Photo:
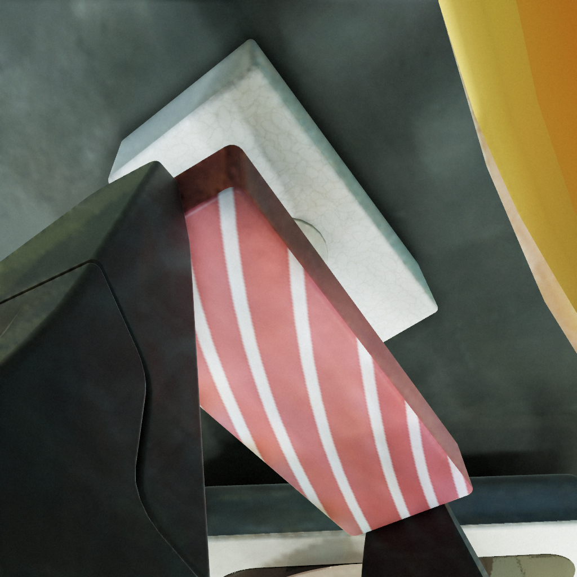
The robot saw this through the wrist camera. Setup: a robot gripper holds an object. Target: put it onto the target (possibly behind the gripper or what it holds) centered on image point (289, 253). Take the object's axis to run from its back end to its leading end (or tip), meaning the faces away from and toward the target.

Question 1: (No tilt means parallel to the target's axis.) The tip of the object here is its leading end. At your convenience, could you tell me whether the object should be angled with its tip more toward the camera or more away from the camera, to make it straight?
Away
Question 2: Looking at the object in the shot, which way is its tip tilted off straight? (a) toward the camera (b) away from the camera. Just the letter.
a
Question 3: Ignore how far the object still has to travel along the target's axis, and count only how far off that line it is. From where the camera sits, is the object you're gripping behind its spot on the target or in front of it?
In front
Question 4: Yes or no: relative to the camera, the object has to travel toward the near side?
No
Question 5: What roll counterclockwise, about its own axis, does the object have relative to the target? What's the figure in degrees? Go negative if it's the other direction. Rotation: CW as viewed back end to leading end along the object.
-5
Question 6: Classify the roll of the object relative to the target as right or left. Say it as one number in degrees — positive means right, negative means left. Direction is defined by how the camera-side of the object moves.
5
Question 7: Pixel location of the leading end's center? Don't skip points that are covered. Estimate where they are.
(303, 360)
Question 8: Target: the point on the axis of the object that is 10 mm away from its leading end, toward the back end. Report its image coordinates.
(310, 410)
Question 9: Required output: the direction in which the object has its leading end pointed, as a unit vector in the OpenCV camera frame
[-0.09, -0.65, 0.76]
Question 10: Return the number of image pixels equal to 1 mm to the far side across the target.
4.0
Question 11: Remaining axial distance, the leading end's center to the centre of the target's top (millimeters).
37.9 mm
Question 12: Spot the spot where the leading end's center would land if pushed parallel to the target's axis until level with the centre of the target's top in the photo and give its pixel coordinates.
(285, 238)
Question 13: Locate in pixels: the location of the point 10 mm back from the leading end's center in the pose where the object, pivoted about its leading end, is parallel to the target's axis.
(310, 407)
